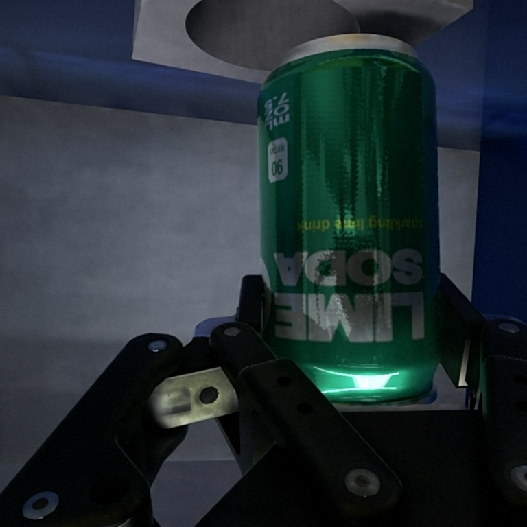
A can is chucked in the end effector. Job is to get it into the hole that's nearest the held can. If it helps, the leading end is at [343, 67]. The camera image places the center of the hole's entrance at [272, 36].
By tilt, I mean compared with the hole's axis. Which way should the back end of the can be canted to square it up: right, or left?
It should be canted left.
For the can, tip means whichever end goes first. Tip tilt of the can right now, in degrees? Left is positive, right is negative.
+5°
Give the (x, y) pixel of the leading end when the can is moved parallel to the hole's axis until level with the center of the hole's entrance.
[345, 30]
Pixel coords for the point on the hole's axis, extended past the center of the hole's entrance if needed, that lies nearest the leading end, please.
[270, 71]
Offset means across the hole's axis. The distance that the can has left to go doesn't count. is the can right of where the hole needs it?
yes
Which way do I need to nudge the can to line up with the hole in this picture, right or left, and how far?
Left, 24 mm
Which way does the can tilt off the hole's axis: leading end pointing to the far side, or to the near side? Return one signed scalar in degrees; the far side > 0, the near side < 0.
0
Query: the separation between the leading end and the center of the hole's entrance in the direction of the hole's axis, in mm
12 mm
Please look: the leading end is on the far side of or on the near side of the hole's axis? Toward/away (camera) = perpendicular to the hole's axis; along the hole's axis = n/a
near side
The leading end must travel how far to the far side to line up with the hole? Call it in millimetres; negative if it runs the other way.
5
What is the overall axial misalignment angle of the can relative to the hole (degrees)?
5°
